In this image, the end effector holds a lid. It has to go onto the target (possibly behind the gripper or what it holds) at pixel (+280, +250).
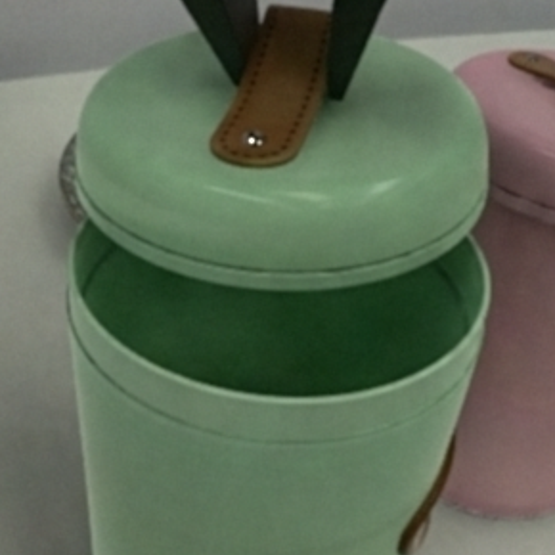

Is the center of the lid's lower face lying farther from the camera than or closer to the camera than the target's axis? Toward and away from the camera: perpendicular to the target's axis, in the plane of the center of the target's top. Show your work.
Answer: Bottom at [281, 160], target at [280, 250]
Gap along the axis ≈ 7.0 mm
Pushed straight on, it lands at [280, 182]
Its miss has a component of 67.5 px farther from the camera
Scale that way ≈ 2.03 px/mm
Offset = 67.5 / 2.03 = 33.3 mm
So: Farther
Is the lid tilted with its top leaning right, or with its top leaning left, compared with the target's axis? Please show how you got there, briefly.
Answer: Bottom at [281, 160]
30 mm back along its center line: [284, 59]
If it were straight, that would be at [288, 58]
The difference has a component of 4.0 px left
At about 3.89 px/mm, that's 4.0 / 3.89 = 1.0 mm
Its top leans asin(1.0 / 30) = 2° that way, so its bottom points right
So: Left
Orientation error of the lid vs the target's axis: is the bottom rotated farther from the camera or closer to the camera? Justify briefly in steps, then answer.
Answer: If it were straight, the lid would be seen about 62° from end-on
It's seen about 60° from end-on
Its top leans 62 - 60 = 2° closer to the camera, so its bottom points farther from the camera
So: Farther
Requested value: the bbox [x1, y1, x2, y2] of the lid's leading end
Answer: [76, 75, 486, 291]
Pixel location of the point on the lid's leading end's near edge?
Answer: [270, 291]
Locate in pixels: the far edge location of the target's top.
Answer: [288, 151]
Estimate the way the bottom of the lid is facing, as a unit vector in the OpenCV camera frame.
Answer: [0.06, 0.84, 0.54]
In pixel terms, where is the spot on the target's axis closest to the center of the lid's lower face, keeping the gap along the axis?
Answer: [282, 226]
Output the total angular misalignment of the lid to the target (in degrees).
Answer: 3
